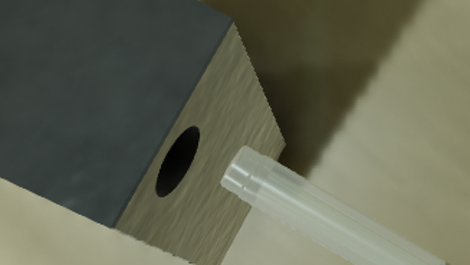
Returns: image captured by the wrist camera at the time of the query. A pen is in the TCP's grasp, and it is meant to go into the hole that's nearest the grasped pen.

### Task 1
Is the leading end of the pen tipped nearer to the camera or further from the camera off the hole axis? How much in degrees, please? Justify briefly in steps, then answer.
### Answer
If it were straight, the pen would be seen about 76° from end-on
It's seen about 84° from end-on
Its tail end leans 84 - 76 = 8° further from the camera, so its leading end points nearer to the camera
Answer: nearer, 8°
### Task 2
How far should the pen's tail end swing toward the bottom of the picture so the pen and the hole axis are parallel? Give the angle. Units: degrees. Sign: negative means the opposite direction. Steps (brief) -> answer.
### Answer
Leading end at (232, 164)
30 mm back along its center line: (361, 240)
If it were straight, that would be at (367, 230)
The difference has a component of 11.3 px toward the bottom of the picture
At about 4.77 px/mm, that's 11.3 / 4.77 = 2.4 mm
Its tail end leans asin(2.4 / 30) = 5° that way, so its leading end points toward the top of the picture
Answer: -5
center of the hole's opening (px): (178, 161)
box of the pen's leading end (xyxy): [219, 144, 244, 184]
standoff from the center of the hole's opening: 10.4 mm
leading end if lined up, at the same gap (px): (225, 184)
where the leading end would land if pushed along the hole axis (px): (184, 141)
